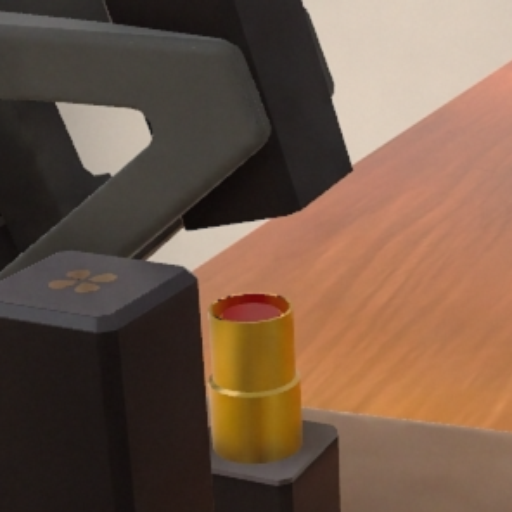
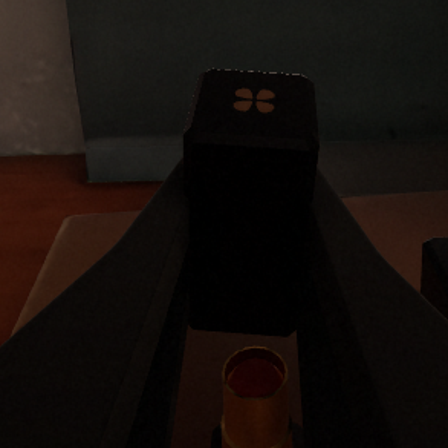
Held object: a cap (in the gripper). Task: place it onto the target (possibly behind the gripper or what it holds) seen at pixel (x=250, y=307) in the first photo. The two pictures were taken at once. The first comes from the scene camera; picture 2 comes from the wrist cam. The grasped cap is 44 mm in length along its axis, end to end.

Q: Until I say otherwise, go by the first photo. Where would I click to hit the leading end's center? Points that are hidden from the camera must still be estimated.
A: [269, 199]
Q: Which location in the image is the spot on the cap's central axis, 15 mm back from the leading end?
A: [238, 103]
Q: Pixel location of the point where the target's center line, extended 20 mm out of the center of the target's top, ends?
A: [243, 182]
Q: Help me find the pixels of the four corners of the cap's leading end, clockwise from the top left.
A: [178, 232], [247, 185], [358, 166], [295, 214]
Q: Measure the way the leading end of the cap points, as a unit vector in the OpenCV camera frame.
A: [0.27, 0.90, 0.36]
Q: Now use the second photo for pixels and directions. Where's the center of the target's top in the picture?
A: [255, 371]
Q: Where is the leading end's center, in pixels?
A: [243, 284]
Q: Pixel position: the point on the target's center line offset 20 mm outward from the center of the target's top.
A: [252, 282]
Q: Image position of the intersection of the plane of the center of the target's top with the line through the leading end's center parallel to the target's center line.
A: [246, 358]
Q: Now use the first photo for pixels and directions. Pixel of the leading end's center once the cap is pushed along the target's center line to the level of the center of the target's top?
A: [274, 306]
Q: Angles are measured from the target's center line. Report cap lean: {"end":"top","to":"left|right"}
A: {"end":"top","to":"left"}
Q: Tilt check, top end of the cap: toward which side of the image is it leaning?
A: Left
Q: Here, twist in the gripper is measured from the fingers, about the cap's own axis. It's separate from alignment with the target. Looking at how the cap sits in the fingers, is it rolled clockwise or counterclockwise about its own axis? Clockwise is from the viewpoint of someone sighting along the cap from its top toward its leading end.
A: clockwise
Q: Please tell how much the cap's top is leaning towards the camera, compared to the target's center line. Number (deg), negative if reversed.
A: -3
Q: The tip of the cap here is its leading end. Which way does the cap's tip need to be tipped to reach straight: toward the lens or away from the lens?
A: Away from the lens, by 3°.
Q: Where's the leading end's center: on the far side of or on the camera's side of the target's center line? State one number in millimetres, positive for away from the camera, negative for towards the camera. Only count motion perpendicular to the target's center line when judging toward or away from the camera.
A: 0.0
